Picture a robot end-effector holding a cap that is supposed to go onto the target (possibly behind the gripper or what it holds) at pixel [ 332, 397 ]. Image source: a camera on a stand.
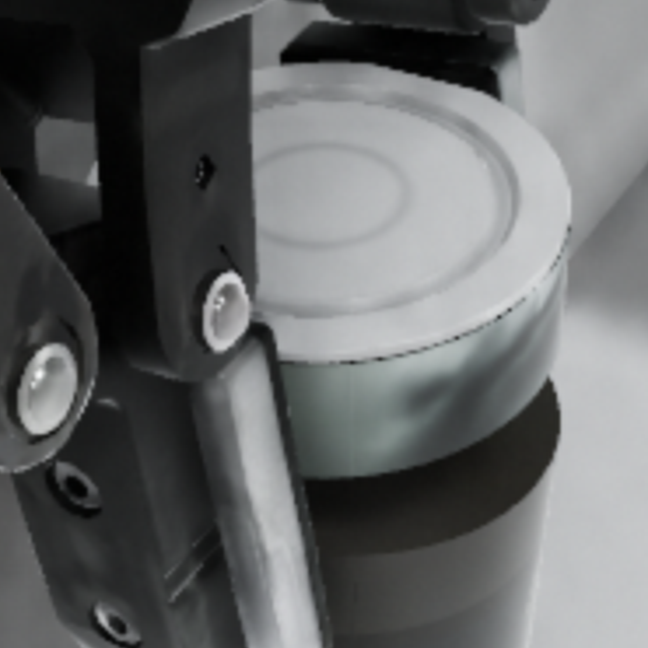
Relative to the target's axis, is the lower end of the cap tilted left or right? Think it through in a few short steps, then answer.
Lower end at (325, 311)
10 mm back along its center line: (322, 219)
If it were straight, that would be at (329, 215)
The difference has a component of 7.2 px left
At about 11.98 px/mm, that's 7.2 / 11.98 = 0.6 mm
Its top leans asin(0.6 / 10) = 3° that way, so its lower end points right
So: Right
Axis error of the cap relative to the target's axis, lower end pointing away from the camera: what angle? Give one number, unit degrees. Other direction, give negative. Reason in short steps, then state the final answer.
If it were straight, the cap would be seen about 54° from end-on
It's seen about 50° from end-on
Its top leans 54 - 50 = 4° closer to the camera, so its lower end points farther from the camera
So: +4
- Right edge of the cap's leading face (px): (562, 312)
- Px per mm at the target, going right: 11.2
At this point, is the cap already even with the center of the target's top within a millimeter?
No
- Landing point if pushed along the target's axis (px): (321, 394)
